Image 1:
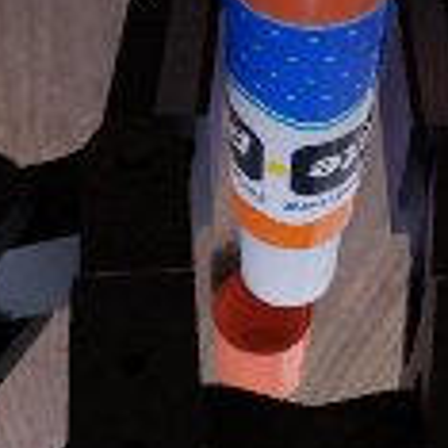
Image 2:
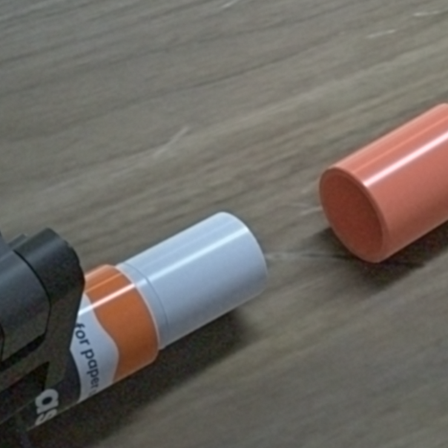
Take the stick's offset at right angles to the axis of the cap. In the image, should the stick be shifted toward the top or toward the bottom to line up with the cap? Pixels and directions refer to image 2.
Toward the bottom
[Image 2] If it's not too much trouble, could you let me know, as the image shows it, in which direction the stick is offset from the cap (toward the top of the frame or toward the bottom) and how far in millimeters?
Toward the top of the frame, 5.8 mm
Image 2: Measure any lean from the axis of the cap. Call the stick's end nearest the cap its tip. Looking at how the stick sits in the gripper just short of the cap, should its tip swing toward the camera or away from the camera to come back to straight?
Its tip should swing 2° toward the camera.
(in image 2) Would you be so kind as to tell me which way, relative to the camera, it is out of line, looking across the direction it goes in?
Away from the camera
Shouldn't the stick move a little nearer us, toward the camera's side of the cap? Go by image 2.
Yes
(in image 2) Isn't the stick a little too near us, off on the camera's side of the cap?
No
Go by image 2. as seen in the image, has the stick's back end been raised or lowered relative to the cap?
it's been raised.
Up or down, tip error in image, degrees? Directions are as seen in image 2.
Down 2°
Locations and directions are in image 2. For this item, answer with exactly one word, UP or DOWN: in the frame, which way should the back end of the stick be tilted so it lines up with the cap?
DOWN
